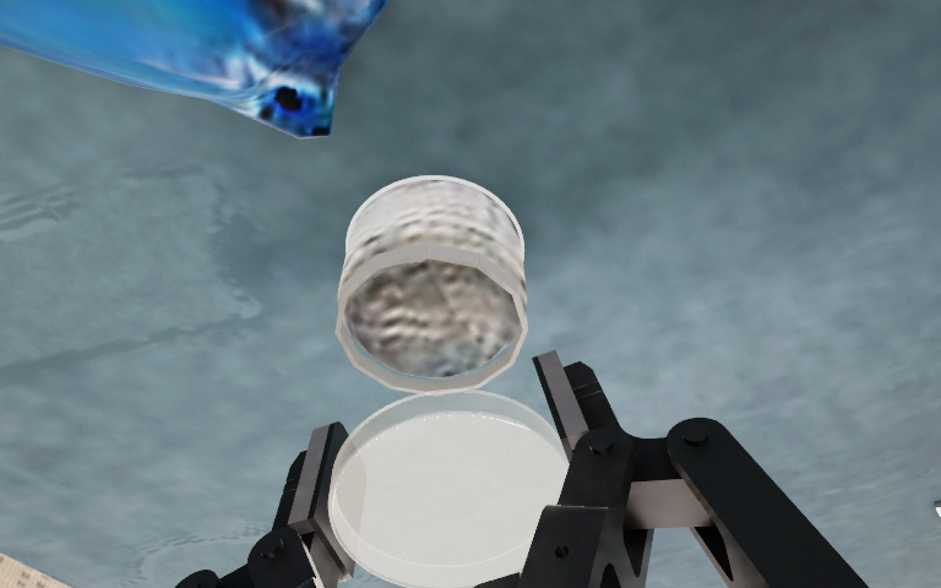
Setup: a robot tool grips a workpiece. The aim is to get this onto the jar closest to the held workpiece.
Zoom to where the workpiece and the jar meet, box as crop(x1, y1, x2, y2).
crop(270, 108, 750, 588)
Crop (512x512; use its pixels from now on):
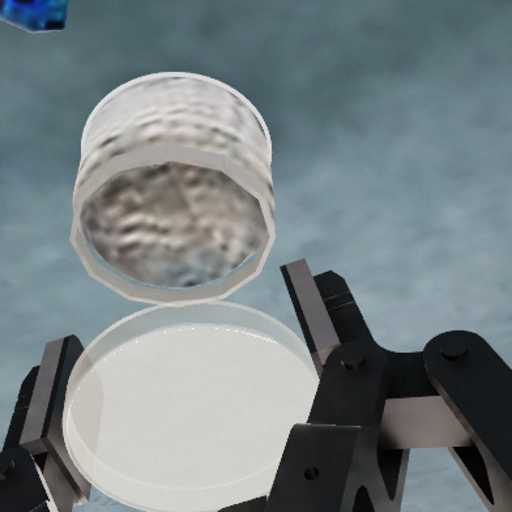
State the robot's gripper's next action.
Tilt the workpiece's rear end 3.3 degrees to the left and 11.4 degrees away from the viewer, pivoting on its leading end. Move the workpiece 6 mm to the left and 17 mm toward the viewer. Then guide it straight on.
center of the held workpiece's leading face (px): (194, 402)
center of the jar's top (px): (172, 238)
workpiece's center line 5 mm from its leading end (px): (195, 419)
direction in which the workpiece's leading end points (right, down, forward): [-0.08, -0.48, 0.88]
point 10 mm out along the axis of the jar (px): (171, 266)
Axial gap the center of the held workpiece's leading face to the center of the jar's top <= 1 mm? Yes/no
no
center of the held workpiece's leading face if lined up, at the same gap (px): (166, 355)
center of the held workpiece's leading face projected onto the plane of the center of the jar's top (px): (195, 285)
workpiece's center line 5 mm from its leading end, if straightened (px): (194, 421)
